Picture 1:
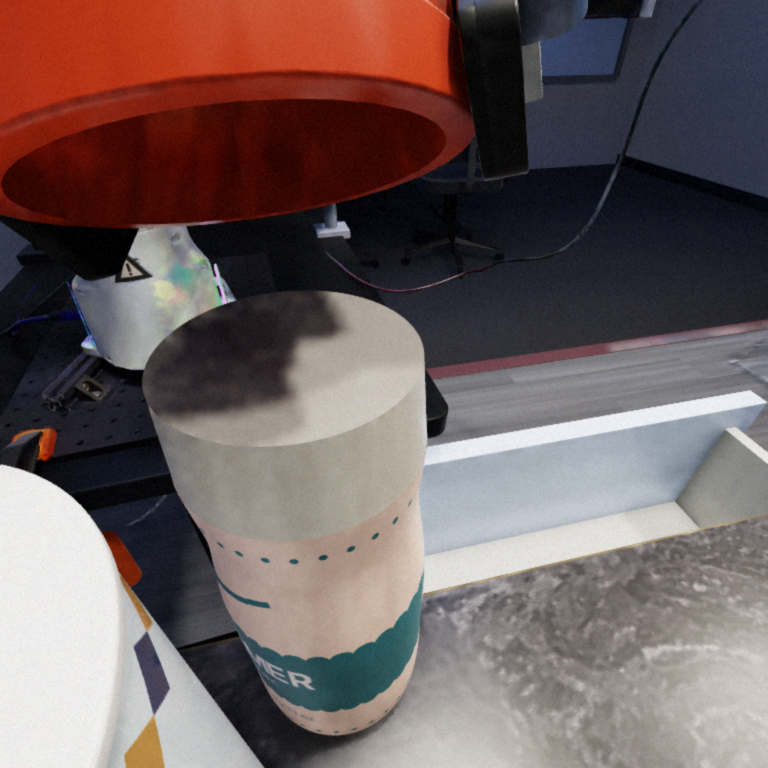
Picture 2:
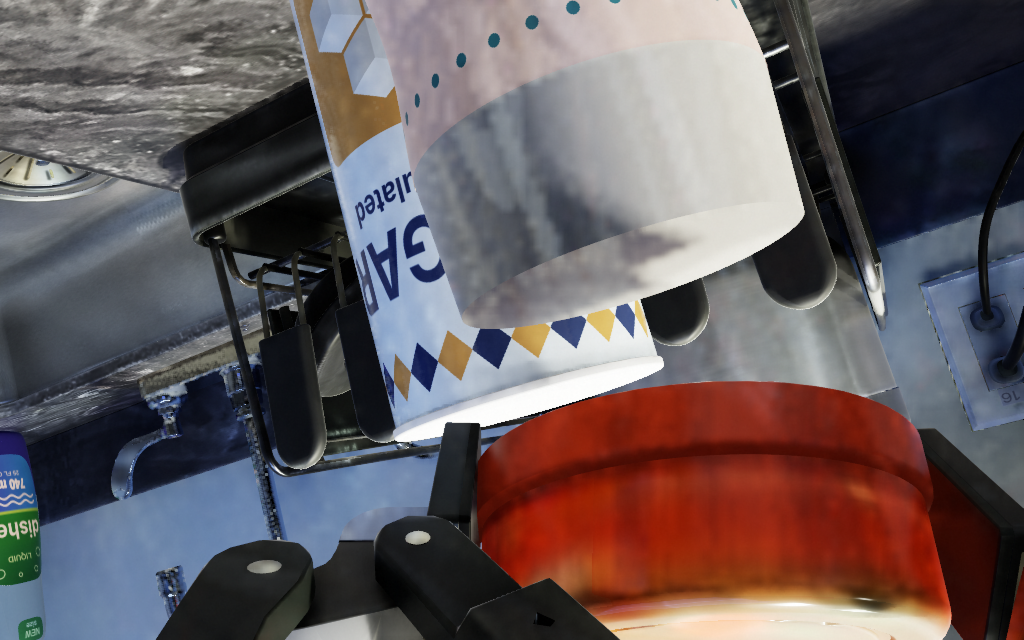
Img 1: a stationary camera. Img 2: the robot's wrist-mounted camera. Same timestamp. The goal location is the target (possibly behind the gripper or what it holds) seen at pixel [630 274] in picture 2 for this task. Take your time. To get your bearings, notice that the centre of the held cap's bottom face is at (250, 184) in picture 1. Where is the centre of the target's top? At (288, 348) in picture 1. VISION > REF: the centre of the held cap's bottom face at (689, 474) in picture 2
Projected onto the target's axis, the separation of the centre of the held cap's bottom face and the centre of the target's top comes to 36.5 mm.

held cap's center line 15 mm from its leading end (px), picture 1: (227, 85)
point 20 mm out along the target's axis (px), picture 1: (274, 265)
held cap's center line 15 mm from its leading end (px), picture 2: (699, 559)
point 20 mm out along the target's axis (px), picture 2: (663, 382)
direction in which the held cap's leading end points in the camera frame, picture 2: [-0.01, -0.86, 0.52]
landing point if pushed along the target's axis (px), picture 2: (629, 280)
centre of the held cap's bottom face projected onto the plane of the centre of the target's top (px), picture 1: (283, 360)
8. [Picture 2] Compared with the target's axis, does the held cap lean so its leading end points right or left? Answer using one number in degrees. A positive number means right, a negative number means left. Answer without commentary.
9.7
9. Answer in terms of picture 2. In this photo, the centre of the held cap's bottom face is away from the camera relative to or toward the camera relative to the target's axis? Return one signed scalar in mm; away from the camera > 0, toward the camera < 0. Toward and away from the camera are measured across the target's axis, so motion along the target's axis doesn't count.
5
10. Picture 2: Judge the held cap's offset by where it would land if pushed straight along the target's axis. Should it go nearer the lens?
Yes
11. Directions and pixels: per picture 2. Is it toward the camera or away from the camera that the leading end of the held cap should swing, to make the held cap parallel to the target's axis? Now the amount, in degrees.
23.8° toward
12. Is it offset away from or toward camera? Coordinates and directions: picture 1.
Toward
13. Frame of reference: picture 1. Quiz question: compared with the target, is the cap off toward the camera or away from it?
Toward it
